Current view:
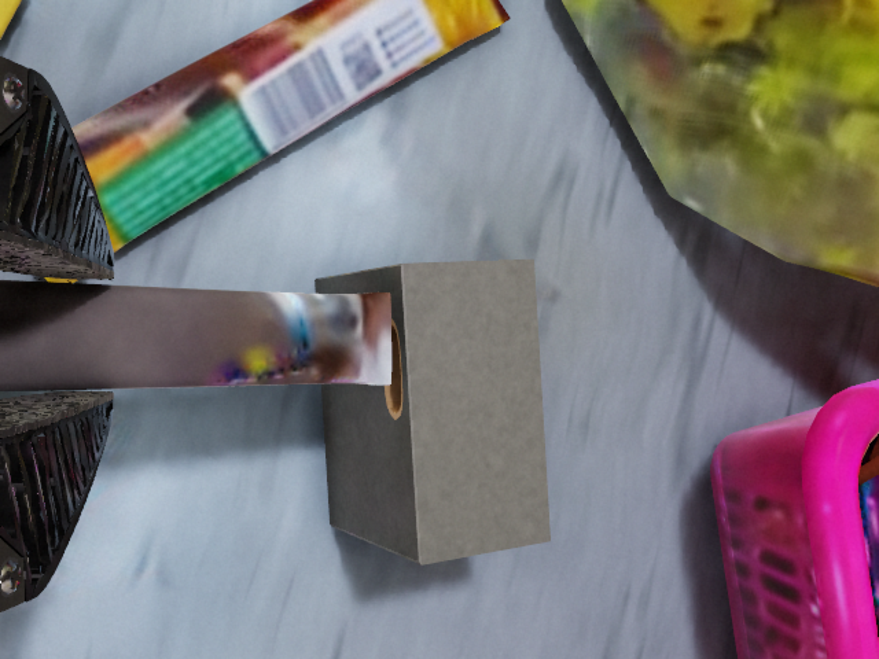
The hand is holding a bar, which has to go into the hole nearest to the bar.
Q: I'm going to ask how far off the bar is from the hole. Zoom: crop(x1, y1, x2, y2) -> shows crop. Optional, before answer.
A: crop(0, 70, 530, 600)
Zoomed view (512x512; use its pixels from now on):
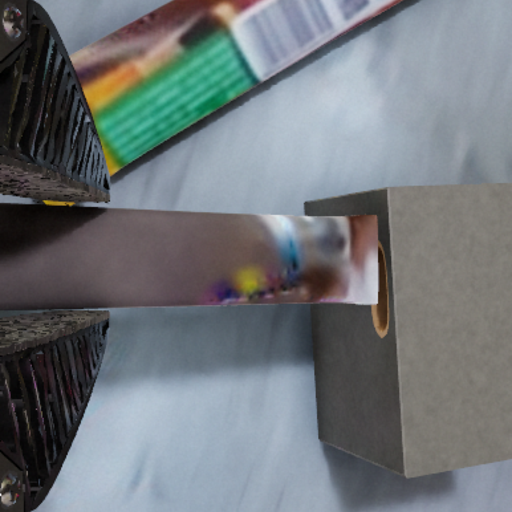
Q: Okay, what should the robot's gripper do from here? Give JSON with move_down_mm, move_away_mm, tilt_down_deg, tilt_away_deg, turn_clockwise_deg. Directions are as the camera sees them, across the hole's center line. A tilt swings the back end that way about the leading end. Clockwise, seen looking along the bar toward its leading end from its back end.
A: {"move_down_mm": 7.1, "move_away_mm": 7.0, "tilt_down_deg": 3, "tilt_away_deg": 12, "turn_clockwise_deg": 0}
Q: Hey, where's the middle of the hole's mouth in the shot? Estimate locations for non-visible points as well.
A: (378, 287)
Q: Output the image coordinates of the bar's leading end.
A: (377, 259)
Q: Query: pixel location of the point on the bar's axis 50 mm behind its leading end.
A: (192, 258)
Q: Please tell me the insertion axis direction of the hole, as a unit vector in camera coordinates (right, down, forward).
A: [0.89, -0.06, 0.46]
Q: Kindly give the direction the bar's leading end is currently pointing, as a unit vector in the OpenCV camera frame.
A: [0.77, 0.01, 0.64]
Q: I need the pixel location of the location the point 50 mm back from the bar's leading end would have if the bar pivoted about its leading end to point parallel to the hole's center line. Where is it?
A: (176, 273)
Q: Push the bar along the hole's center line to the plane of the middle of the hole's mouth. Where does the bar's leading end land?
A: (388, 258)
